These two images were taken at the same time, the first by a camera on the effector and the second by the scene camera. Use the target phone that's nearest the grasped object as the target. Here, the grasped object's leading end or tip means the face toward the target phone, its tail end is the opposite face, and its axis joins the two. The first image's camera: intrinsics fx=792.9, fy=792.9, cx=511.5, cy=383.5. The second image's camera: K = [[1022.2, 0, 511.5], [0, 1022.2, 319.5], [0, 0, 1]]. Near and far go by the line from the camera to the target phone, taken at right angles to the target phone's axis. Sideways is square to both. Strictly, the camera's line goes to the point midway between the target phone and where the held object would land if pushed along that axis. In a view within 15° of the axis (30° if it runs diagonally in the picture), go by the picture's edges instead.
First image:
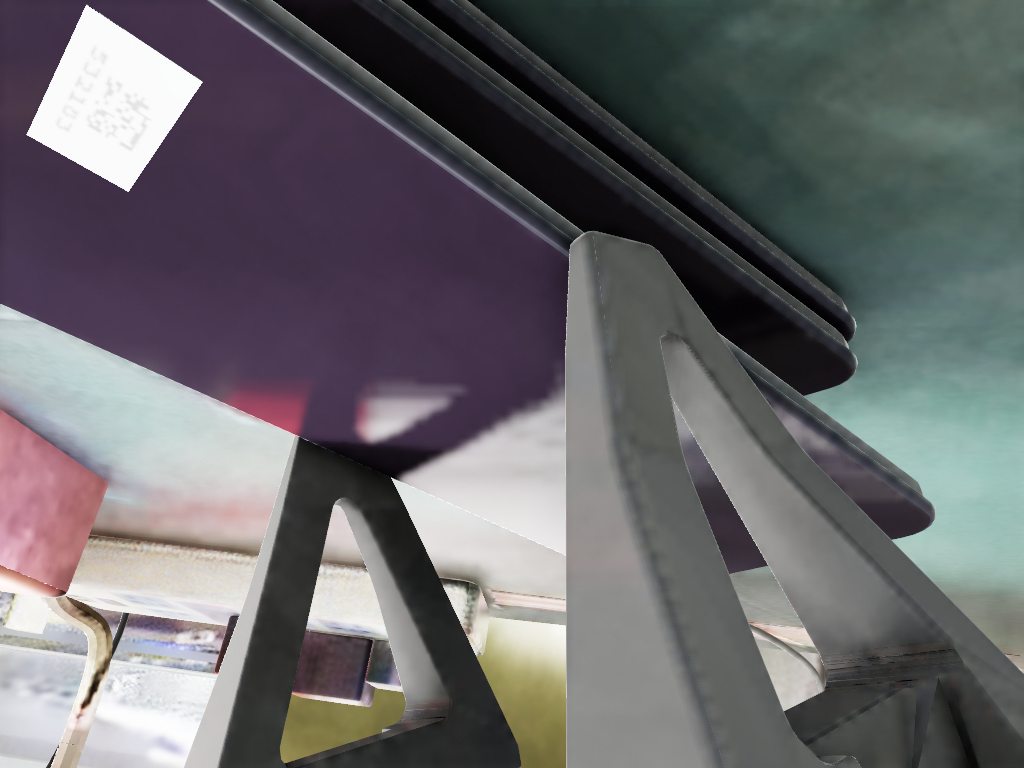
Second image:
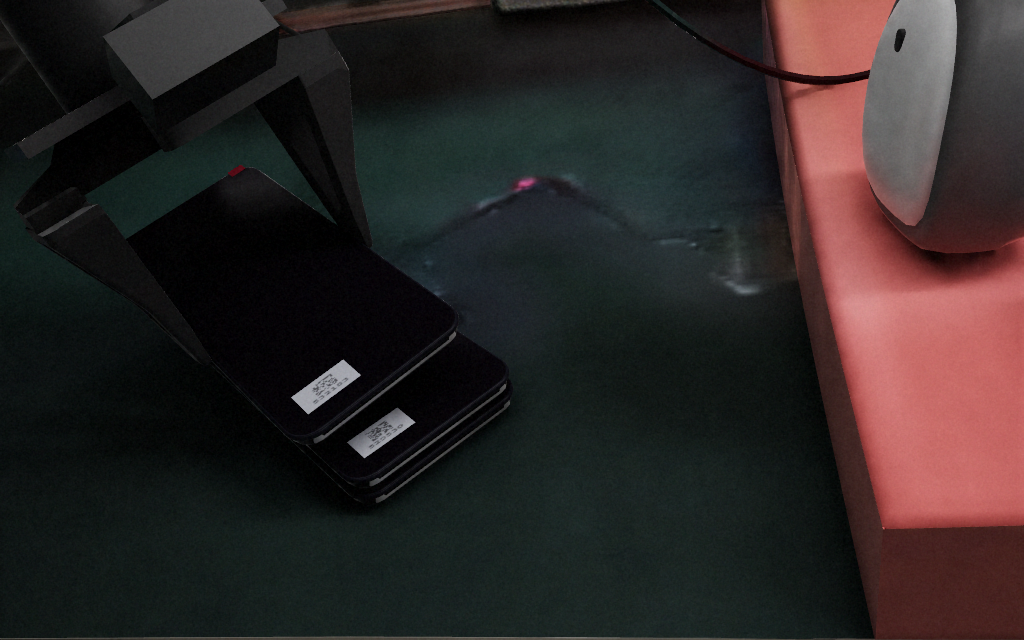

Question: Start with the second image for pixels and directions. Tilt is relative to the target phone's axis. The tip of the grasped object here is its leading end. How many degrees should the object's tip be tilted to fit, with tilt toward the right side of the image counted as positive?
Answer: -3.6°

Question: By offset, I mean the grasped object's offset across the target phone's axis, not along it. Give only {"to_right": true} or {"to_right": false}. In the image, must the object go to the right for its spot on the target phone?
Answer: {"to_right": true}

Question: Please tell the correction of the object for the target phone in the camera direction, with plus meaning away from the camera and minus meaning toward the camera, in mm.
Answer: -7.4 mm

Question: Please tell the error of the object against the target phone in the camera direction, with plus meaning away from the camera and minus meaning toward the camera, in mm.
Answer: +7.4 mm

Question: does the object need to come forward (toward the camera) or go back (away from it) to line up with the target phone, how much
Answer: forward, 7.4 mm

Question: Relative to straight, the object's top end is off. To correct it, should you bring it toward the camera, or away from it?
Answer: away
